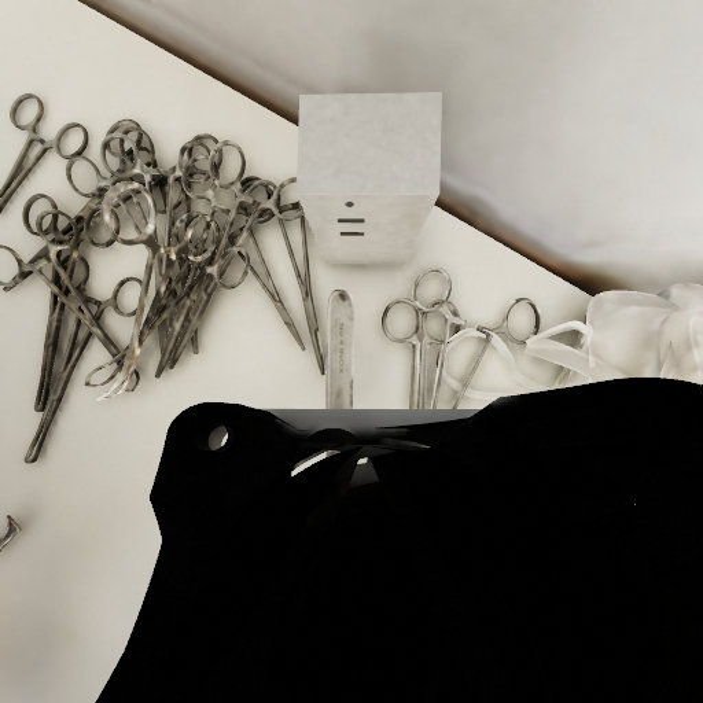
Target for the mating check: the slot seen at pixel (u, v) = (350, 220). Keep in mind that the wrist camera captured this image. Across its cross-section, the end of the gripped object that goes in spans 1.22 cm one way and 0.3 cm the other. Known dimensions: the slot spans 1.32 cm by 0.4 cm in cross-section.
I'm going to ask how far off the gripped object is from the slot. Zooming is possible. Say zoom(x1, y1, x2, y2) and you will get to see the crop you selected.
zoom(210, 160, 450, 400)
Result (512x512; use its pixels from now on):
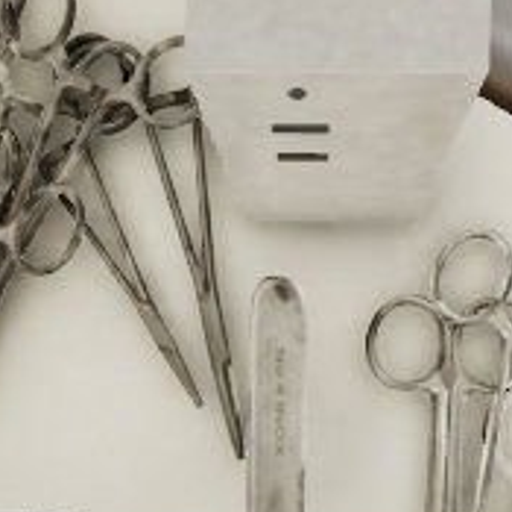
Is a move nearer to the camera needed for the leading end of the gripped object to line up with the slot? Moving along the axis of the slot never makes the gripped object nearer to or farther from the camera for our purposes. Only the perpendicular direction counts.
No
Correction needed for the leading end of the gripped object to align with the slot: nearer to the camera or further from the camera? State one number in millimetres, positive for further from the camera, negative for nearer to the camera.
2.6
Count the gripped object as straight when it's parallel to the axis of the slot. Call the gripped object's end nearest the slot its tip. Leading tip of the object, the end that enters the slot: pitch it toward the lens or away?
Toward the lens
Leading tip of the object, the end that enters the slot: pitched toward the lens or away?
Away
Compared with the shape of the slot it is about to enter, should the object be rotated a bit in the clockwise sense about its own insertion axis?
No
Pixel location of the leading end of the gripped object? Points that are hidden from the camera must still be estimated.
[278, 278]
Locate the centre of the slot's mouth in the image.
[300, 129]
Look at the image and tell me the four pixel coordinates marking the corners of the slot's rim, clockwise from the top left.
[269, 124], [329, 124], [329, 134], [271, 133]
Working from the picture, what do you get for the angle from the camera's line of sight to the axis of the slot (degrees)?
62°
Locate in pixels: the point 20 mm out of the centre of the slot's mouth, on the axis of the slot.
[297, 218]
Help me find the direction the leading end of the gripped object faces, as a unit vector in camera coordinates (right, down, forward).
[0.01, -1.00, 0.09]
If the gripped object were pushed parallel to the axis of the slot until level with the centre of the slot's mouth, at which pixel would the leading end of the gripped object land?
[283, 121]
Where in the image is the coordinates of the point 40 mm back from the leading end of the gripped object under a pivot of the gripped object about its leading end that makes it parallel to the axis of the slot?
[273, 463]
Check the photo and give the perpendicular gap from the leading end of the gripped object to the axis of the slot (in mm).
4.5 mm
